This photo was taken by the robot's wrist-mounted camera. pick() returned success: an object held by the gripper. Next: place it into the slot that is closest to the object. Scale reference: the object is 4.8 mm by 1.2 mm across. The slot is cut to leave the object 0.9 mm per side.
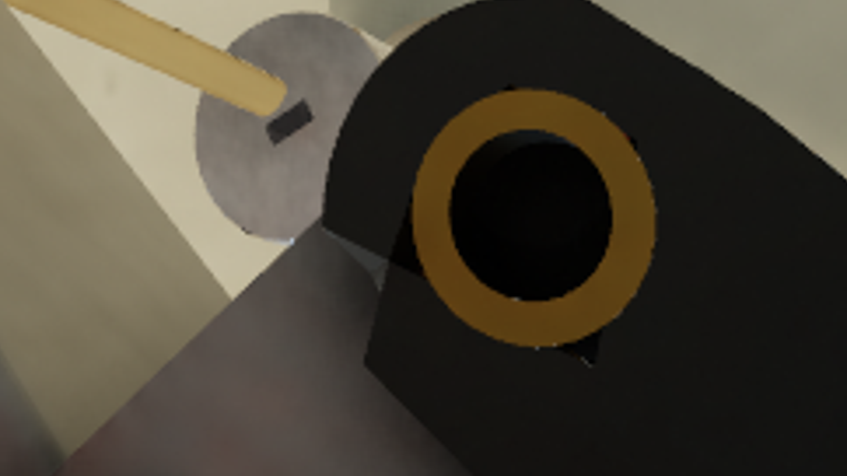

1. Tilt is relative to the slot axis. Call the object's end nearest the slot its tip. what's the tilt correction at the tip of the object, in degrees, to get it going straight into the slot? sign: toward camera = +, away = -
+2°
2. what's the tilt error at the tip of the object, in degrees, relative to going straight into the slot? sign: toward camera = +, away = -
-2°
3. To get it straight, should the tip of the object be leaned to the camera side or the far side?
Lean it 2° to the camera side.
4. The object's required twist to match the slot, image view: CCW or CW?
CW
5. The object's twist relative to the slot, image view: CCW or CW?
CCW
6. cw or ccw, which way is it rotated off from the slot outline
ccw
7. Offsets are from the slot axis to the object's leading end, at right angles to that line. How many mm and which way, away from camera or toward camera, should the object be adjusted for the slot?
6 mm away from the camera.
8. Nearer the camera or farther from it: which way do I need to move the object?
Farther from it.
